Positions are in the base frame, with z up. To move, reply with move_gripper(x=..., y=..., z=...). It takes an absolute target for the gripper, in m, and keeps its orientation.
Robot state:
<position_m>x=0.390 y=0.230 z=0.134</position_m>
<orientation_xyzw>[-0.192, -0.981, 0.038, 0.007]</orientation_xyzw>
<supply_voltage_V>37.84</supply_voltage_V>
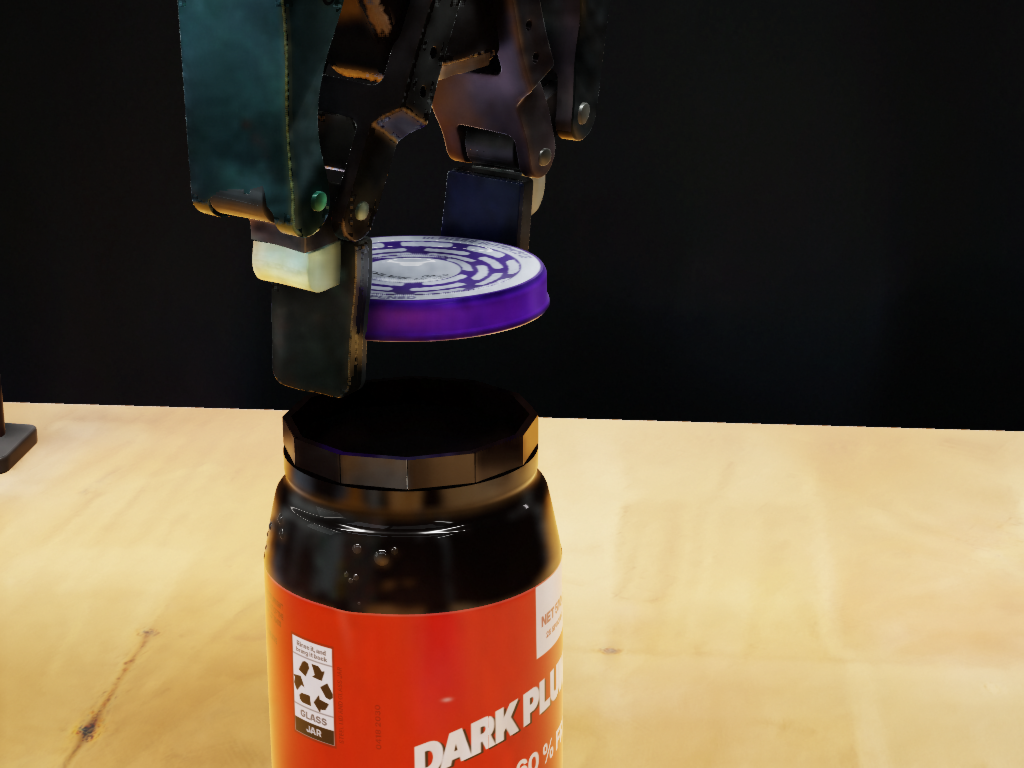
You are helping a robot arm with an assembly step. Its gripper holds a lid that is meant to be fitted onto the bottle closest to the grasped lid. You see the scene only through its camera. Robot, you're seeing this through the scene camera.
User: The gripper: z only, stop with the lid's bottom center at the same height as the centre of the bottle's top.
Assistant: move_gripper(x=0.390, y=0.230, z=0.112)
